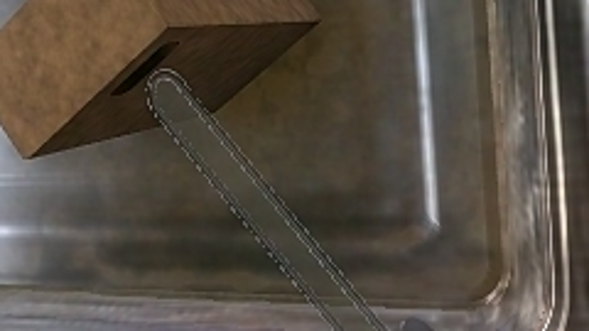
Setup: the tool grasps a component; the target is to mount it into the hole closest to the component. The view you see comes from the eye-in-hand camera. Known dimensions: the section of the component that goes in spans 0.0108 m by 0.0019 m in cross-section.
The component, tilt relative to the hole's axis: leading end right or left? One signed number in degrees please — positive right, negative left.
-5
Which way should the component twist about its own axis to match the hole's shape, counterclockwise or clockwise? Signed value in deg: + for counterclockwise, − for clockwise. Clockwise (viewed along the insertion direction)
-24
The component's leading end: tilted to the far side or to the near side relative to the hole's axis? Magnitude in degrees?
near side, 1°
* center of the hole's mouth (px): [145, 69]
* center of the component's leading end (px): [151, 76]
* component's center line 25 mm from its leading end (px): [244, 186]
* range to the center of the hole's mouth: 14.8 cm
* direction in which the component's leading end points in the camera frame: [-0.65, -0.75, 0.13]
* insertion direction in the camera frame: [-0.58, -0.80, 0.16]
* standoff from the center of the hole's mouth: 1.8 mm
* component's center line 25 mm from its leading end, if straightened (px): [234, 194]
